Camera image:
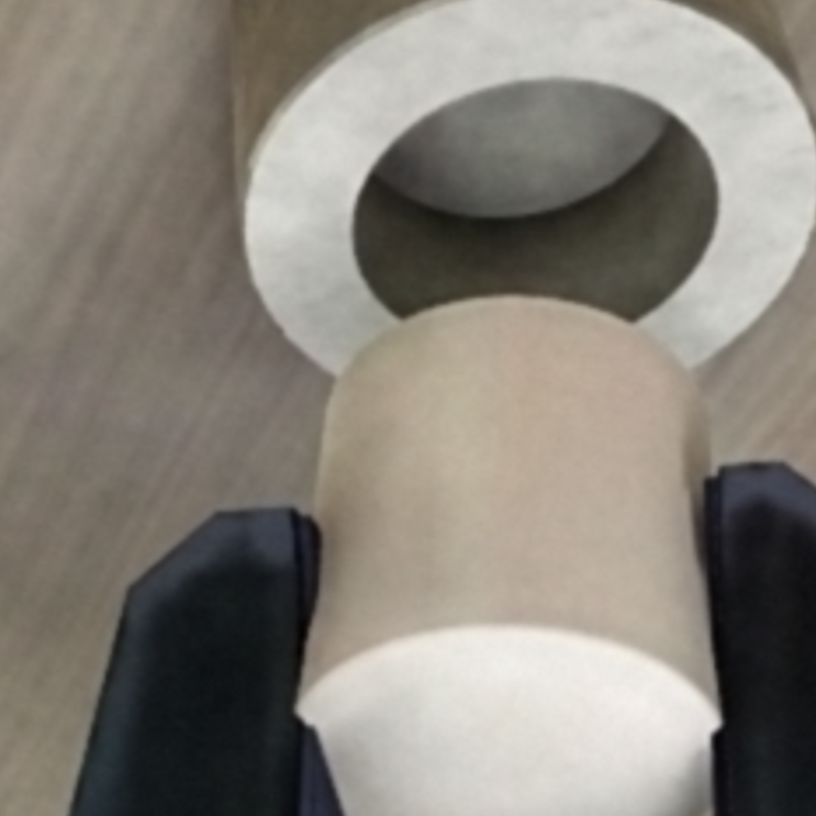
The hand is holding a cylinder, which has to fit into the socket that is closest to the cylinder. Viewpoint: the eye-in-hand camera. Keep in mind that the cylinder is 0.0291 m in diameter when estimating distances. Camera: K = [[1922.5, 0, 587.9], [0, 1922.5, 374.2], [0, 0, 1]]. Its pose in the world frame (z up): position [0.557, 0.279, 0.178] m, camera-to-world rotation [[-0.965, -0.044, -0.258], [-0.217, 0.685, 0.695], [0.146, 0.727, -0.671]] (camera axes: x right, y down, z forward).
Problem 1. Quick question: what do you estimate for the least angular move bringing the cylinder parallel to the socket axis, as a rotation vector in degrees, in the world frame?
[-1, -9, 0]
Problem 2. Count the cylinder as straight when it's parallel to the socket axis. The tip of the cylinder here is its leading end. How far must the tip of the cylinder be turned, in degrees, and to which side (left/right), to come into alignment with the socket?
8 degrees, left
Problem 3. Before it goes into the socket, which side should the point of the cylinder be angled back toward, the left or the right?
It should be angled back toward the left.
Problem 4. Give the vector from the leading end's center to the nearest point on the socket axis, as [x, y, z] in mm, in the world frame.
[-3.5, -3.3, 0.0]
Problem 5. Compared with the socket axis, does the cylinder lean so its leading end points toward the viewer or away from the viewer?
away
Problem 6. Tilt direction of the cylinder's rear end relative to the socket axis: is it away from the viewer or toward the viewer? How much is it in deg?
toward, 3°
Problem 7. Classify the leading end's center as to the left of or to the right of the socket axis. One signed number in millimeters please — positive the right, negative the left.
-4.4
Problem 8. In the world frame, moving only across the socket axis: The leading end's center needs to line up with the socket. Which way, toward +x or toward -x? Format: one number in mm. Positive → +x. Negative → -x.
-3.5
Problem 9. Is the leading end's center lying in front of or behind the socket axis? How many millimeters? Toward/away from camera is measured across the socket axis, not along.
behind, 2.1 mm
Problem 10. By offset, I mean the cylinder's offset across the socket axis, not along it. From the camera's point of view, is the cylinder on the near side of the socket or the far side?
The far side.
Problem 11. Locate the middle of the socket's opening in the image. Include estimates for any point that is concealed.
(537, 225)
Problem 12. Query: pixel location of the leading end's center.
(518, 434)
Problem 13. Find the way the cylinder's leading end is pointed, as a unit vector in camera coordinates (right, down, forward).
[0.00, -0.70, 0.71]
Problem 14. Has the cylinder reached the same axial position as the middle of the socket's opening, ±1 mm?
no
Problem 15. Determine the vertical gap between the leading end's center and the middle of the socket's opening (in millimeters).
20.3 mm
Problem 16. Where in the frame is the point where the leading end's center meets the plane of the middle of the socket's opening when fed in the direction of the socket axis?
(488, 252)
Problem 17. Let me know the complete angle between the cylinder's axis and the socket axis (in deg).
9°
